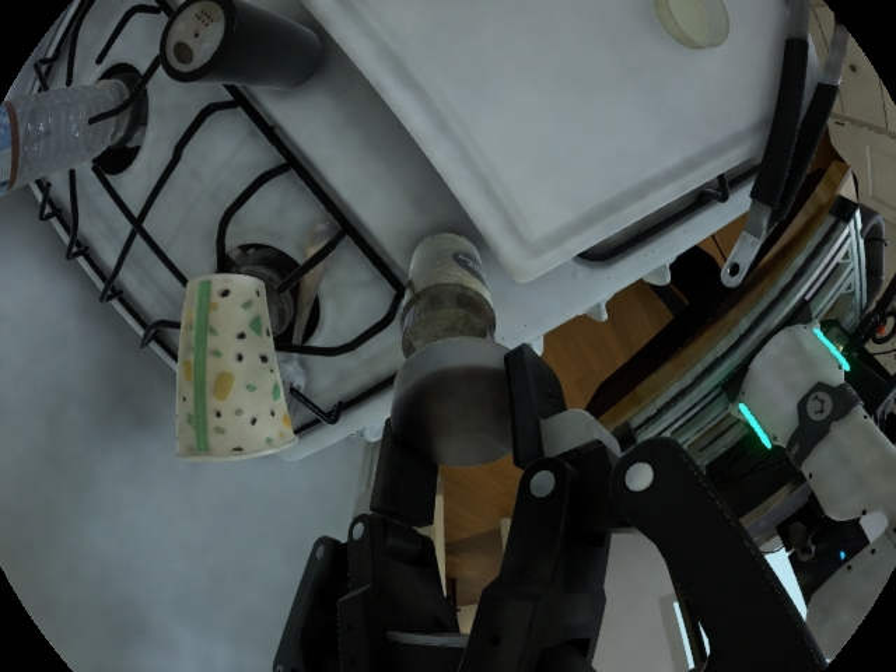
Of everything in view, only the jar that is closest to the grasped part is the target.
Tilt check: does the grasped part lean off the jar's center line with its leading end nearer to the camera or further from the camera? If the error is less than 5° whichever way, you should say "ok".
ok

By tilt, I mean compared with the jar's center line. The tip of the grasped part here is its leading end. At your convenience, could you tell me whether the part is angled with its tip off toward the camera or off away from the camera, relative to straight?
Away
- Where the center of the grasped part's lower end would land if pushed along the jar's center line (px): (459, 337)

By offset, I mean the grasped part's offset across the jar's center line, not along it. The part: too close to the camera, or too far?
Too close
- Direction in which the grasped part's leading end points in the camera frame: [-0.01, -0.53, 0.85]

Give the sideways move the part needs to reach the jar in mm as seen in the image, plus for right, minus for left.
-4 mm

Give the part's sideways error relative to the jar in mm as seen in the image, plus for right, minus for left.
+4 mm
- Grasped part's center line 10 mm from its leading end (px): (464, 415)
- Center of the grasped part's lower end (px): (462, 394)
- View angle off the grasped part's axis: 41.7°
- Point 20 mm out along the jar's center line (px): (449, 378)
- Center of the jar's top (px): (448, 346)
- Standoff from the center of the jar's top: 33 mm
